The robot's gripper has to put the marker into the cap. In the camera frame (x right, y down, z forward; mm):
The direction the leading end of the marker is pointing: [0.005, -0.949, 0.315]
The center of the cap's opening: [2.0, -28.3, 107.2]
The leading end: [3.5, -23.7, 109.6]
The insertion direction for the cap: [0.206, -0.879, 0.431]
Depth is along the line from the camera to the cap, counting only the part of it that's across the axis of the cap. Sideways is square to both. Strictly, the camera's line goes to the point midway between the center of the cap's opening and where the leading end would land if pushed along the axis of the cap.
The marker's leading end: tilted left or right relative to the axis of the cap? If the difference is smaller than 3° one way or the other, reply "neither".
left
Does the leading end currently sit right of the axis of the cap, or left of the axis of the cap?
right
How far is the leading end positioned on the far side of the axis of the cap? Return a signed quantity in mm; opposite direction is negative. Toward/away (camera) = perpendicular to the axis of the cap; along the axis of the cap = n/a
3.9
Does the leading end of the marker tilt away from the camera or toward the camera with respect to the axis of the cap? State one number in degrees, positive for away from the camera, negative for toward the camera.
-6
